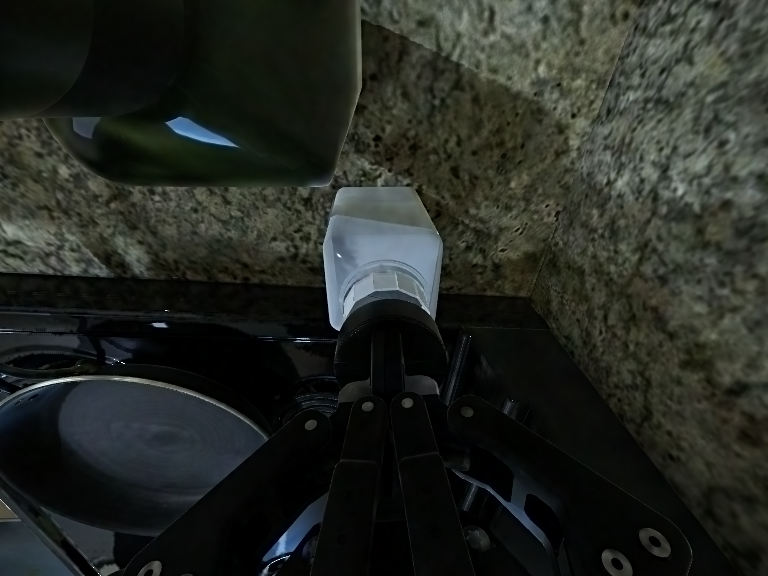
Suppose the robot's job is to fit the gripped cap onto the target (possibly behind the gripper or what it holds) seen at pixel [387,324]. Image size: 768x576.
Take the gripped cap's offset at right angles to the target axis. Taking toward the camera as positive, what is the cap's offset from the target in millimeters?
-5.0 mm
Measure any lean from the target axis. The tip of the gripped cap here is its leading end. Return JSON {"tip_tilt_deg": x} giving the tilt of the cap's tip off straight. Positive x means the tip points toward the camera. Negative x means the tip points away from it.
{"tip_tilt_deg": -7}
